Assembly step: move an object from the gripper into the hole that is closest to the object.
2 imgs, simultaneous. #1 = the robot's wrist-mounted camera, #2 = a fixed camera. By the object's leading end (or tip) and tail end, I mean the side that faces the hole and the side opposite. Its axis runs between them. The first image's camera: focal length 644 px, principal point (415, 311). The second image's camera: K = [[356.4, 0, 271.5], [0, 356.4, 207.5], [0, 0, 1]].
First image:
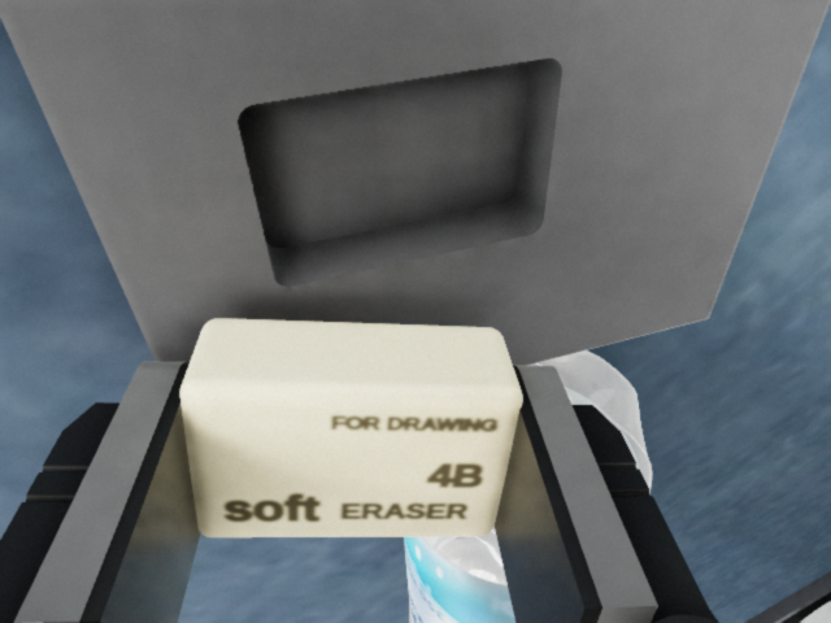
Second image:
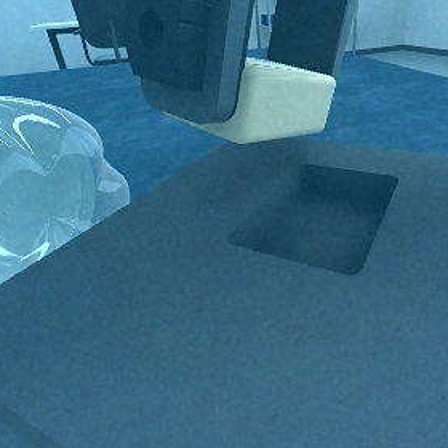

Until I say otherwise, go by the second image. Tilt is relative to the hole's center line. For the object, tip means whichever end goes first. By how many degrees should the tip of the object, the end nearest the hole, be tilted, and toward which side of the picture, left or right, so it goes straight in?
15° to the right
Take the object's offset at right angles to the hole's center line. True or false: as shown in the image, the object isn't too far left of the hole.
False
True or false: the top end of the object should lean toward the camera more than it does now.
True
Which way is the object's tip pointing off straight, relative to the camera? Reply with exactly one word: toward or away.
toward
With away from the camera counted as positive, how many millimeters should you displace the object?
-23 mm
